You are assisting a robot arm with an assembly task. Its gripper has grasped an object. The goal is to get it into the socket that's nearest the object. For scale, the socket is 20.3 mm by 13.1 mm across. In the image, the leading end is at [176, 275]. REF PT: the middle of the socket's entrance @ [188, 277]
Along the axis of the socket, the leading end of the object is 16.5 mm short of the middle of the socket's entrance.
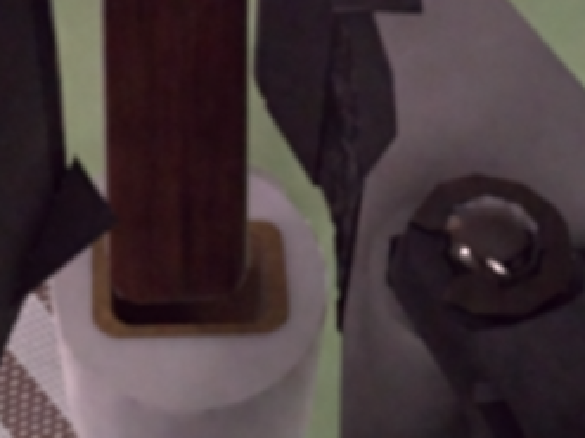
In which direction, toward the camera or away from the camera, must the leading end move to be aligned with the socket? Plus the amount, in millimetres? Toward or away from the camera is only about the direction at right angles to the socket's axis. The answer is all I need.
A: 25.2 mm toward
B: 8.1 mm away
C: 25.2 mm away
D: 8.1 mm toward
B
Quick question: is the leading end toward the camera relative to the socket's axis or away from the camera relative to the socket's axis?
toward
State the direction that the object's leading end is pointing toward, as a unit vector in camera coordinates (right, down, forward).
[0.03, 0.74, 0.67]
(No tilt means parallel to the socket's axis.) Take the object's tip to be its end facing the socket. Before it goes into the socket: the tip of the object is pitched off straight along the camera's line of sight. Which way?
Toward the lens
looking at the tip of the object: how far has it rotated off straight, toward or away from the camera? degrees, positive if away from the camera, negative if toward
-8°
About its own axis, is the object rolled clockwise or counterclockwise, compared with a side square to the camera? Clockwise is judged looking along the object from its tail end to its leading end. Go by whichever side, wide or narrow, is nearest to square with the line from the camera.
counterclockwise
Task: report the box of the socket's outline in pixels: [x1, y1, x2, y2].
[109, 230, 271, 327]
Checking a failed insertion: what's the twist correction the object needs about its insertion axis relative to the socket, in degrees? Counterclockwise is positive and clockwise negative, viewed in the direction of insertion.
-3°
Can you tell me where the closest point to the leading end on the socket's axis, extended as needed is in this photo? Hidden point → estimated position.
[188, 213]
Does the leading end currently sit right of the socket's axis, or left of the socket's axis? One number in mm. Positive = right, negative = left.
-1.5
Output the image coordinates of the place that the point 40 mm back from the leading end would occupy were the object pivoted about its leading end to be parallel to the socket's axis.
[171, 80]
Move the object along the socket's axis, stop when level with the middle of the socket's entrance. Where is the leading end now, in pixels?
[177, 337]
